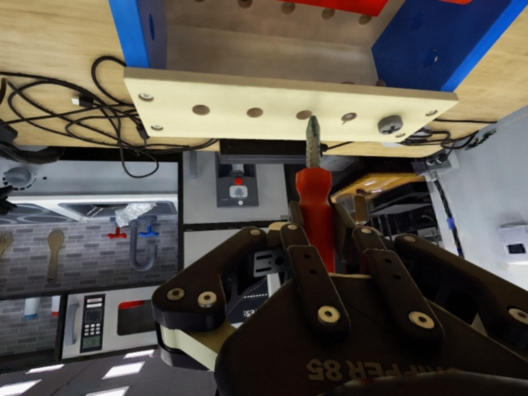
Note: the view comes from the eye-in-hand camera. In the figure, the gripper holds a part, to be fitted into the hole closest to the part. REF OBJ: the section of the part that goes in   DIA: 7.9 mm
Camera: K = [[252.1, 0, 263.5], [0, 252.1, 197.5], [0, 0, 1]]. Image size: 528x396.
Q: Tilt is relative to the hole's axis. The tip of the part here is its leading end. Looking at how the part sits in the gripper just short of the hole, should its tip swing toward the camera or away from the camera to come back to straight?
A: Its tip should swing 9° toward the camera.
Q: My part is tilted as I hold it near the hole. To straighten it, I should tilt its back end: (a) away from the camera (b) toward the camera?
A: a
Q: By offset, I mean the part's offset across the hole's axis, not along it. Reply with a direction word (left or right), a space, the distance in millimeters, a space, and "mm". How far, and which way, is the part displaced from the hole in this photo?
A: right 6.7 mm
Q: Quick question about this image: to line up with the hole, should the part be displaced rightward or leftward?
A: It should be displaced leftward.
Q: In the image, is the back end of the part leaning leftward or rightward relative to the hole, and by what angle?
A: Leftward, 7°
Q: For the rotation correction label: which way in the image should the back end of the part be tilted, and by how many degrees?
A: Right, 7°
